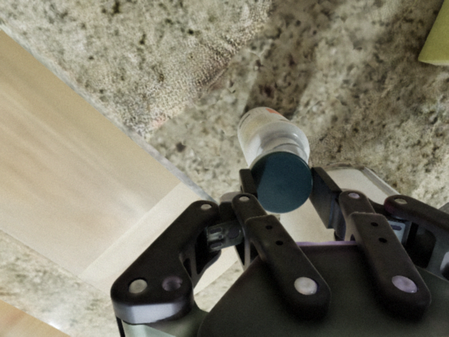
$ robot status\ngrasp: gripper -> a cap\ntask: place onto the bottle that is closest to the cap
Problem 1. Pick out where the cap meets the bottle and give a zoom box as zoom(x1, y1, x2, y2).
zoom(200, 100, 320, 220)
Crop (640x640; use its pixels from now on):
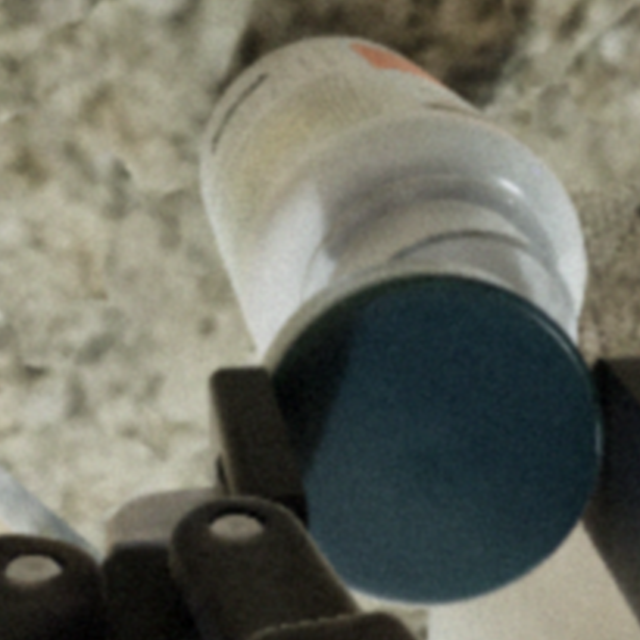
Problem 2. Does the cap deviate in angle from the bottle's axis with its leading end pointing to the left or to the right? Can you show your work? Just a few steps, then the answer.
Leading end at [411, 418]
10 mm back along its center line: [425, 440]
If it were straight, that would be at [431, 453]
The difference has a component of 6.7 px to the left
At about 8.46 px/mm, that's 6.7 / 8.46 = 0.8 mm
Its rear end leans asin(0.8 / 10) = 5° that way, so its leading end points to the right
Final answer: right
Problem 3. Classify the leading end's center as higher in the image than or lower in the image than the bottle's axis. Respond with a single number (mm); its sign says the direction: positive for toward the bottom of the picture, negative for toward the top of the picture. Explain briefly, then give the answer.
Leading end at [411, 418], bottle at [459, 344]
Gap along the axis ≈ 14.5 mm
Pushed straight on, it lands at [386, 374]
Its miss has a component of 29.1 px toward the bottom of the picture
Scale that way ≈ 7.02 px/mm
Offset = 29.1 / 7.02 = 4.1 mm
Final answer: 4.1
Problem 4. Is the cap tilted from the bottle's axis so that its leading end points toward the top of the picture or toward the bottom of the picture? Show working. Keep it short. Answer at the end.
Leading end at [411, 418]
10 mm back along its center line: [425, 440]
If it were straight, that would be at [431, 453]
The difference has a component of 11.8 px toward the top of the picture
At about 7.78 px/mm, that's 11.8 / 7.78 = 1.5 mm
Its rear end leans asin(1.5 / 10) = 9° that way, so its leading end points toward the bottom of the picture
Final answer: down
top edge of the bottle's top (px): [470, 228]
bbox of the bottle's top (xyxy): [340, 229, 578, 452]
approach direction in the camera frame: [-0.05, -0.37, 0.93]
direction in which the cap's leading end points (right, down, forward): [0.03, -0.22, 0.97]
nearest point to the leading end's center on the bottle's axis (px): [490, 386]
